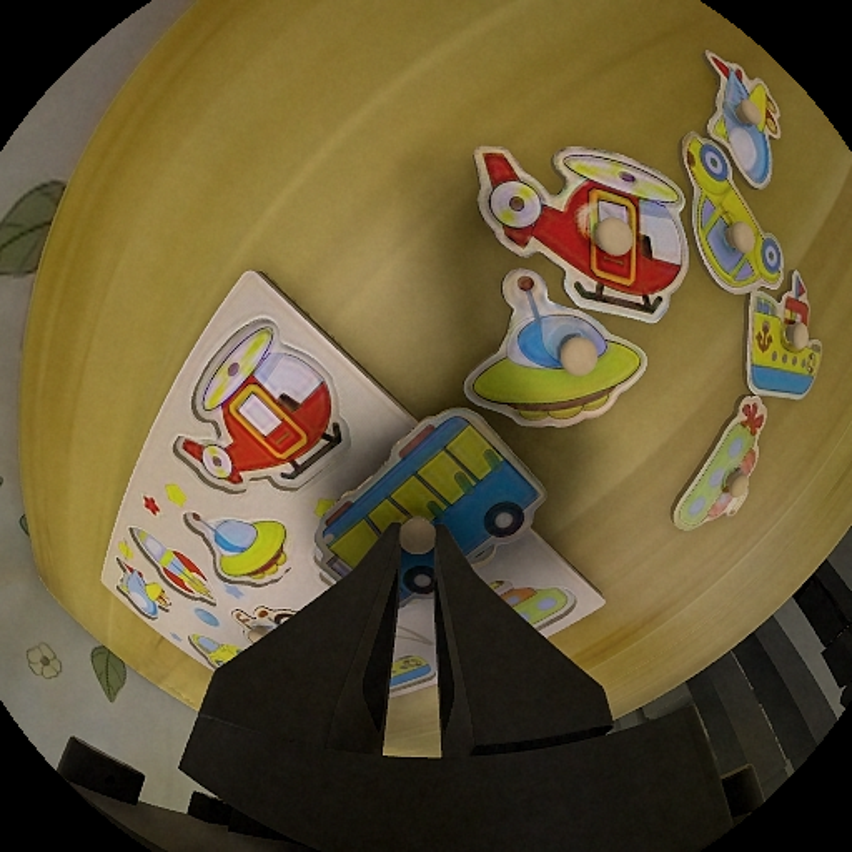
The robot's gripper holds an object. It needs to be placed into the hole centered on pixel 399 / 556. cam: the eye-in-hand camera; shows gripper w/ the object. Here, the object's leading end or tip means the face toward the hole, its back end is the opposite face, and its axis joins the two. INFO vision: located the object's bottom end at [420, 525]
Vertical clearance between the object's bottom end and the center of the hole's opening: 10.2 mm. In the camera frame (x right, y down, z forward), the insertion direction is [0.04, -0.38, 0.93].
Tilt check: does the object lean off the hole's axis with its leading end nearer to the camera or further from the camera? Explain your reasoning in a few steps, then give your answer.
If it were straight, the object would be seen about 38° from end-on
It's seen about 30° from end-on
Its back end leans 38 - 30 = 8° nearer to the camera, so its leading end points further from the camera
Answer: Further
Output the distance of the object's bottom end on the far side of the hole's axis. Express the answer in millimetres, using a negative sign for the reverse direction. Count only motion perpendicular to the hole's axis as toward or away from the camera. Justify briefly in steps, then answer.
Leading end at [420, 525], hole at [399, 556]
Gap along the axis ≈ 10.2 mm
Pushed straight in, it lands at [421, 507]
Its miss has a component of 51.1 px nearer to the camera
Scale that way ≈ 1.97 px/mm
Offset = 51.1 / 1.97 = 25.9 mm
Answer: -25.9
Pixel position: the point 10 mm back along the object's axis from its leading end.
[419, 540]
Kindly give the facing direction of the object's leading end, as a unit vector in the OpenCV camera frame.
[0.02, -0.23, 0.97]
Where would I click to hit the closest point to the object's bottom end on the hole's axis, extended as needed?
[397, 574]
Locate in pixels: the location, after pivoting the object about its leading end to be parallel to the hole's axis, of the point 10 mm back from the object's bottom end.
[418, 544]
